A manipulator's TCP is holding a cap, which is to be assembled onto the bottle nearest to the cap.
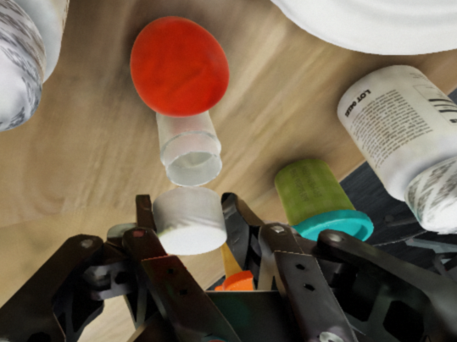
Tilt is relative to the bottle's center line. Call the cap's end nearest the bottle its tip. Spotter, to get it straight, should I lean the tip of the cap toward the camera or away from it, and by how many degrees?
Away from the camera, 5°
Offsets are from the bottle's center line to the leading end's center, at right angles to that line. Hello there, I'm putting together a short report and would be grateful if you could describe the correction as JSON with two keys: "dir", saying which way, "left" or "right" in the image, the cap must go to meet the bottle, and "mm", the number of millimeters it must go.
{"dir": "right", "mm": 7.1}
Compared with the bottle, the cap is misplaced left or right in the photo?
Left
